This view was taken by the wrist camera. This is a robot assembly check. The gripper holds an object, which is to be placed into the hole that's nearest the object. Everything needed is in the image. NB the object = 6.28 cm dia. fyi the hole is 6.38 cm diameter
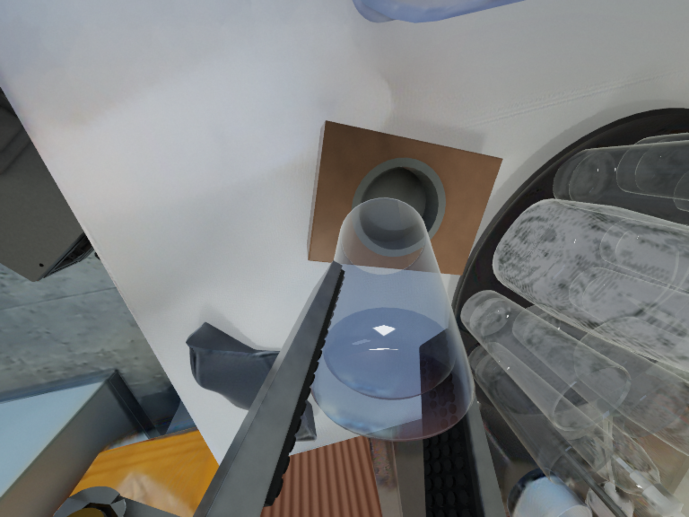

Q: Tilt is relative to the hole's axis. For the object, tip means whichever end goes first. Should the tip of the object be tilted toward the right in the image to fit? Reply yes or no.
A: no
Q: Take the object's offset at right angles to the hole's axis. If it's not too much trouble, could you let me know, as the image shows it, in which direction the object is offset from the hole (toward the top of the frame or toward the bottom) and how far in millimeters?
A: Toward the bottom of the frame, 18.0 mm
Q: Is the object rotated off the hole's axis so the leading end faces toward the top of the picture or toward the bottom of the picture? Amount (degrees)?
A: 8° up
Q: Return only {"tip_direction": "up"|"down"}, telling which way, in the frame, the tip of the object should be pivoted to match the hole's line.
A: {"tip_direction": "down"}
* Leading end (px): (382, 239)
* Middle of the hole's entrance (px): (399, 210)
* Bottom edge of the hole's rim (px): (396, 249)
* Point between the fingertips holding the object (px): (385, 308)
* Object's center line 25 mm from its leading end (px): (382, 255)
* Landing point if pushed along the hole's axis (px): (376, 234)
